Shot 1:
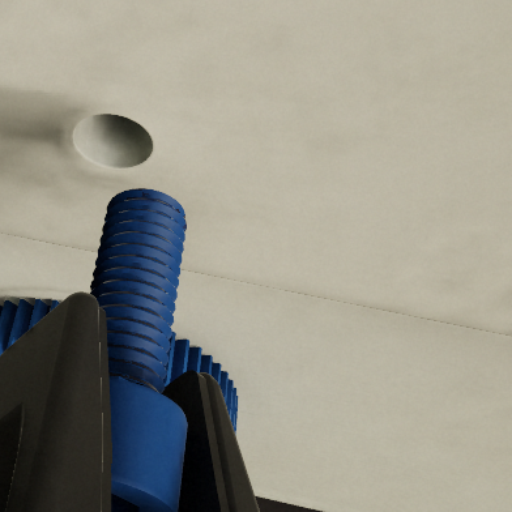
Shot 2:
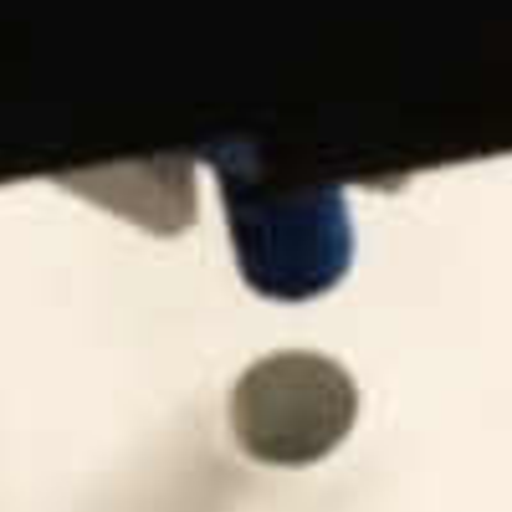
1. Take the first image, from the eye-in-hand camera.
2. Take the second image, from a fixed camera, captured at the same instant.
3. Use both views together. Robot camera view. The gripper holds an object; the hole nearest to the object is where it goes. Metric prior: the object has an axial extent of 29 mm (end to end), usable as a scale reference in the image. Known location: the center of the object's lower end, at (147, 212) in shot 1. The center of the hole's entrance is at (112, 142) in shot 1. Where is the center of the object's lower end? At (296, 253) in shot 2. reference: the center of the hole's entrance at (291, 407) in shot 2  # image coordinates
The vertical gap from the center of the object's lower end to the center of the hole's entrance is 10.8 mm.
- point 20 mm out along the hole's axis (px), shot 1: (79, 295)
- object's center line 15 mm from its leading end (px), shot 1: (123, 348)
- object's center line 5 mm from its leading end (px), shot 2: (287, 215)
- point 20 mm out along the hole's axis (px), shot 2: (250, 254)
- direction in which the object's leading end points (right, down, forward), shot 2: [0.10, 0.49, 0.86]
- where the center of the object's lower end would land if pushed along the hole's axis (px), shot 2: (317, 335)
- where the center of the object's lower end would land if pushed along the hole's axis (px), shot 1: (160, 134)

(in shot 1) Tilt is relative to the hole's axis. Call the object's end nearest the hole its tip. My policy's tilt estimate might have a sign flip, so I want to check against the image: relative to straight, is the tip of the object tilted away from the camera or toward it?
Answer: The tip is tilted toward the camera.

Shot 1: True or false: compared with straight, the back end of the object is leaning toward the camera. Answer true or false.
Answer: false

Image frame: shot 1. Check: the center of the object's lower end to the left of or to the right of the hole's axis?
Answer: right

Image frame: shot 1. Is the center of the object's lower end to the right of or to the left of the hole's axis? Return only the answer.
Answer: right

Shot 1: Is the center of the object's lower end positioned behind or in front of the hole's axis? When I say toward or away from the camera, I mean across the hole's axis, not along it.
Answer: in front

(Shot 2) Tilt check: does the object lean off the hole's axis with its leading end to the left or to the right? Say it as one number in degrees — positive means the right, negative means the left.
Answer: -1
